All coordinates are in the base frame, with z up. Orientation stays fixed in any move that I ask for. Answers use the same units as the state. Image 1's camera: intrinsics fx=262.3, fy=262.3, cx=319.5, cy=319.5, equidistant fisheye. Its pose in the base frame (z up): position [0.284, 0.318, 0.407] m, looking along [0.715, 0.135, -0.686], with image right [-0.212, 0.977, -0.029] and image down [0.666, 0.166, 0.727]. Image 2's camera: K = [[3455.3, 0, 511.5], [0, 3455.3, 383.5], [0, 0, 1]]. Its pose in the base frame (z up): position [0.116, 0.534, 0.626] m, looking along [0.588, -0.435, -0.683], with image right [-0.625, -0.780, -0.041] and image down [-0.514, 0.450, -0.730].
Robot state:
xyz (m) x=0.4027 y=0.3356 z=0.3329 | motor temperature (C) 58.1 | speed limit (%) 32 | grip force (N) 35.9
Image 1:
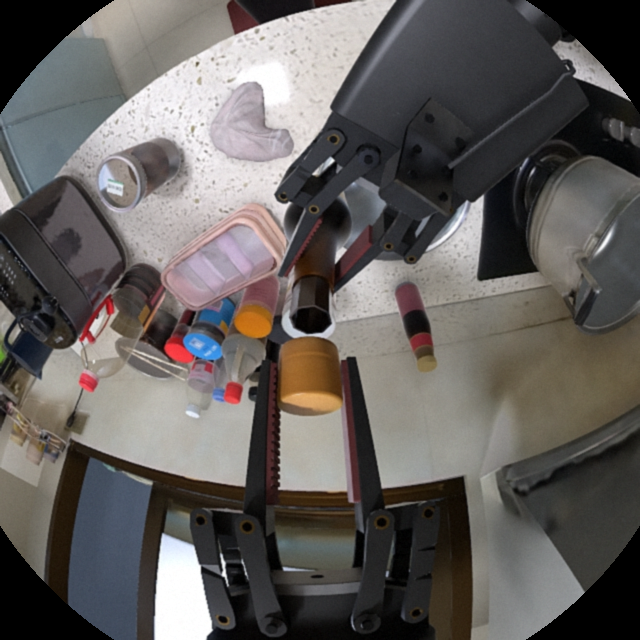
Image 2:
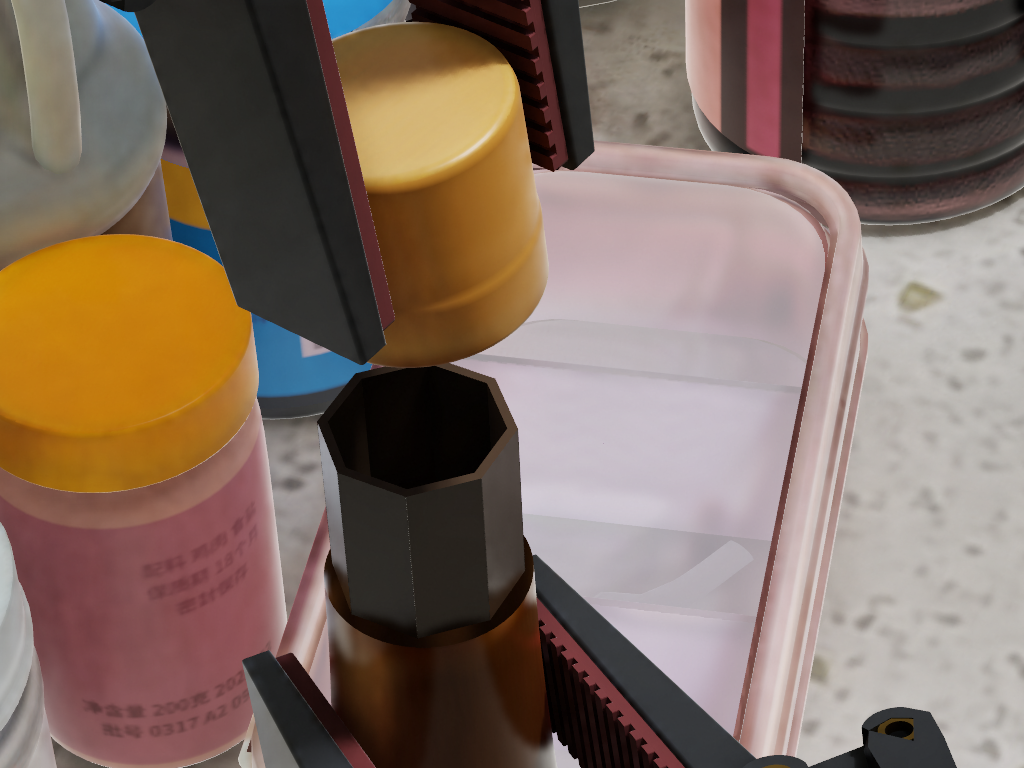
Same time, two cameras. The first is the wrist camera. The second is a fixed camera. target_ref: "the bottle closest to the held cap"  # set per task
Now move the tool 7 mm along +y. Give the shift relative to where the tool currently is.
x=0.0000 y=0.0070 z=0.0000
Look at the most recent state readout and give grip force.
35.9 N
